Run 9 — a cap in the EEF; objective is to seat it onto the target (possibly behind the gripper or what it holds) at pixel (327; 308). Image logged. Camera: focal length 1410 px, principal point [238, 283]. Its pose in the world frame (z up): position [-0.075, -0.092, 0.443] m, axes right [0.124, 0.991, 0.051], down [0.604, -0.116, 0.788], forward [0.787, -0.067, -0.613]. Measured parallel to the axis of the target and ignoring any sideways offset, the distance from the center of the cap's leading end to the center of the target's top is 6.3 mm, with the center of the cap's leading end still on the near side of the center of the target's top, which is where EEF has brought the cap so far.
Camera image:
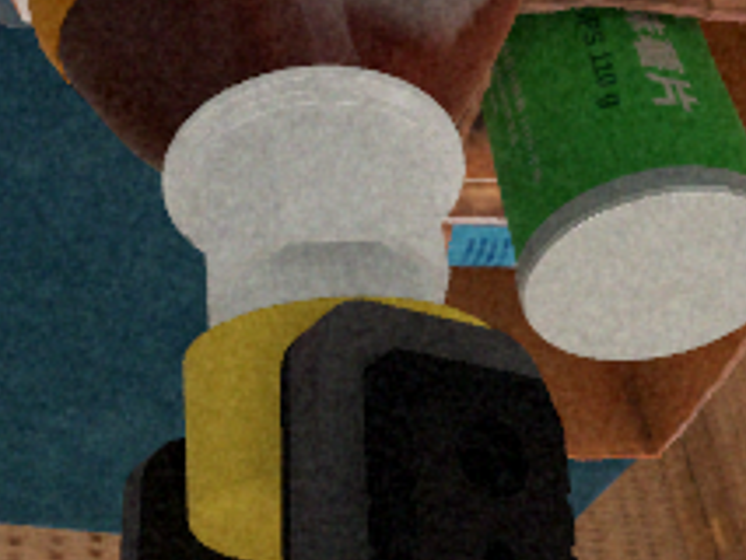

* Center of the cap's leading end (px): [340, 358]
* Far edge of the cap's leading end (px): [347, 410]
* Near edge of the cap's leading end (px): [331, 295]
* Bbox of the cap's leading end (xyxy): [183, 294, 499, 411]
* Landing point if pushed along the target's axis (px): [334, 307]
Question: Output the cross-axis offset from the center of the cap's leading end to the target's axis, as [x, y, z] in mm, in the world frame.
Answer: [0.0, -0.7, 0.0]
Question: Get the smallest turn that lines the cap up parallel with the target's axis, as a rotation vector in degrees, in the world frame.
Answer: [-3, -13, 0]
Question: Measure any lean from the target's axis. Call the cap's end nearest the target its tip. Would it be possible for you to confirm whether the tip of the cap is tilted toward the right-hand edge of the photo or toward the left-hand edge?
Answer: It is tilted toward the right-hand edge.
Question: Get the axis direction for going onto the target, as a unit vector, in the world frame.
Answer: [0.00, 0.00, -1.00]
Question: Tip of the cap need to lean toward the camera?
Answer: No
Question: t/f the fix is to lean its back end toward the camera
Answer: true
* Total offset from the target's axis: 0.7 mm
